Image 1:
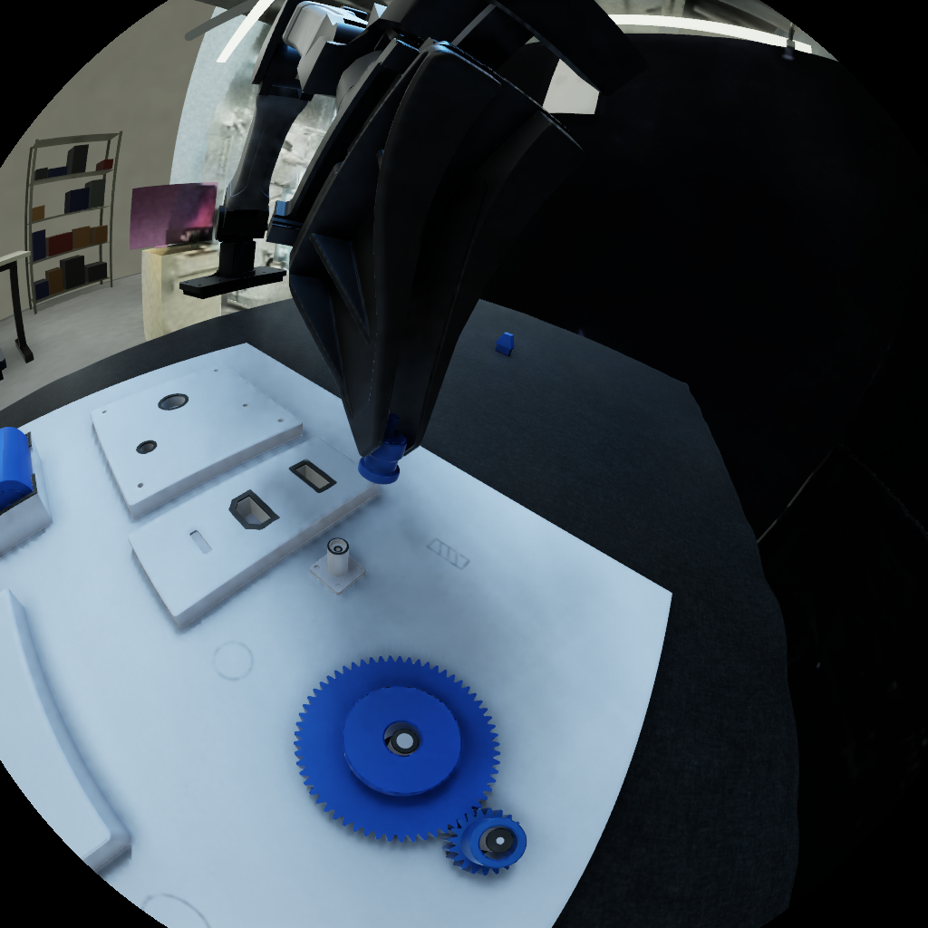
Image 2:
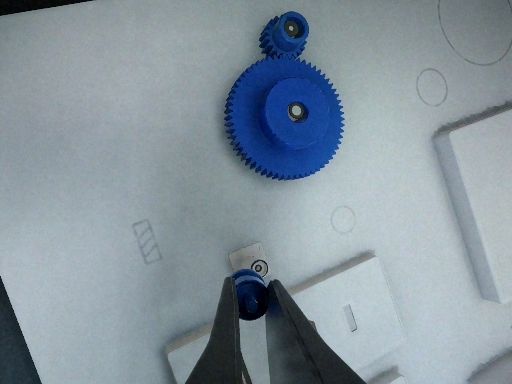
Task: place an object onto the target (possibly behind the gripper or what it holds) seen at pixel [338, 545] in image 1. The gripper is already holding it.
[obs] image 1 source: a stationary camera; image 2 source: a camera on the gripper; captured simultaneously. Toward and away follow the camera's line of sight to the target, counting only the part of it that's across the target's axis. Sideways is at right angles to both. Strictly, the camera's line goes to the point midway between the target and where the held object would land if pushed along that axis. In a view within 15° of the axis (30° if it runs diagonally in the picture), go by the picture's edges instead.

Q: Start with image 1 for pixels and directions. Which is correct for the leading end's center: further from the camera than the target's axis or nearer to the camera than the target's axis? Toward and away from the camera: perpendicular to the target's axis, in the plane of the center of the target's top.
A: Further

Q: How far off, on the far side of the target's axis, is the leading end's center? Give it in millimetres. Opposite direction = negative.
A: +9

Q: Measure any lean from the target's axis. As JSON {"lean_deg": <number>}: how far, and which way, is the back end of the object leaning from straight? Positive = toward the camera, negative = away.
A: {"lean_deg": -7.5}

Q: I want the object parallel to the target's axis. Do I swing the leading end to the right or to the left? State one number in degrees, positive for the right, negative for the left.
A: +7.0

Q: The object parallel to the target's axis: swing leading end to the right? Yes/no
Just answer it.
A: Yes
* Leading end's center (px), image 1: (377, 472)
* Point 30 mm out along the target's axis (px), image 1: (340, 486)
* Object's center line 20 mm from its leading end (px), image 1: (392, 421)
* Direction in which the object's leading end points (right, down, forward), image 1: [-0.34, 0.84, 0.43]
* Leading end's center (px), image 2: (245, 288)
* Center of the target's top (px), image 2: (259, 268)
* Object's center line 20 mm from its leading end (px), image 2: (251, 305)
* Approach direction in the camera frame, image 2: [-0.30, 0.05, 0.95]
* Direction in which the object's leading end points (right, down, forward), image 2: [-0.13, 0.00, 0.99]
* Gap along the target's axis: 30 mm
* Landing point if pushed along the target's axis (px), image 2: (227, 274)
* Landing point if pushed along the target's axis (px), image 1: (370, 530)

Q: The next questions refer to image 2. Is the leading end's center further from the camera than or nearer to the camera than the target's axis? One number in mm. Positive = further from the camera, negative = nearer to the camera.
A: -12
